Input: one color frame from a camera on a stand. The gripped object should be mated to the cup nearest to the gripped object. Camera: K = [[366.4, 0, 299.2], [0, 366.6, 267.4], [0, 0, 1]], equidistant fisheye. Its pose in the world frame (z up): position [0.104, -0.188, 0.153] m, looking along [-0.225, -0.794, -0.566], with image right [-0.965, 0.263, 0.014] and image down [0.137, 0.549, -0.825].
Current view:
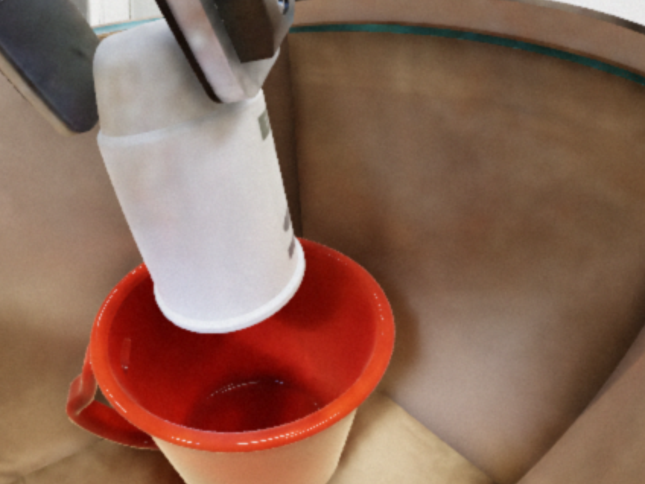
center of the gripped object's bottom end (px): (229, 274)
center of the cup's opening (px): (237, 306)
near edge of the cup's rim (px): (256, 430)
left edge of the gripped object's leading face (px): (158, 291)
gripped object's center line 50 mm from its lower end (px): (179, 113)
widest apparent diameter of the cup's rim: 280 px
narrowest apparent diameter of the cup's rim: 192 px
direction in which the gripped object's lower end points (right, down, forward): [0.11, 0.72, 0.68]
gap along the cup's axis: 6 mm
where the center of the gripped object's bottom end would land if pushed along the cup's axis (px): (231, 290)
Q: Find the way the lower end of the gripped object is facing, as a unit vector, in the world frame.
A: [-0.16, -0.11, -0.98]
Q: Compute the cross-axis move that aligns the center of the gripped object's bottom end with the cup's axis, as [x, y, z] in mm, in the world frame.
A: [-1.0, 8.2, 0.0]
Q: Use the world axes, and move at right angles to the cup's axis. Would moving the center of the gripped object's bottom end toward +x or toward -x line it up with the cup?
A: -x
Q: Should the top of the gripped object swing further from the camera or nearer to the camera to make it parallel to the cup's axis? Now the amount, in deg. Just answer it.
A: further, 7°
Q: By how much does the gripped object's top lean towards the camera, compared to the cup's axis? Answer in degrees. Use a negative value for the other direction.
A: 7
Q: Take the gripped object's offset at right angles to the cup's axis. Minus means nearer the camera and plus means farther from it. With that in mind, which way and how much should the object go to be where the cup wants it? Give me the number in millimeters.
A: -8 mm
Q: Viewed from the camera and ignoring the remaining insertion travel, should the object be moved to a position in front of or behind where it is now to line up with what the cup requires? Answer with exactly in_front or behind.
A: in_front
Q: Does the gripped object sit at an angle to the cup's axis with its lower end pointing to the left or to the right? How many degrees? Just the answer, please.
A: right, 9°
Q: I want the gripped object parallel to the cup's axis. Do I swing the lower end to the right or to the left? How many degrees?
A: left, 9°
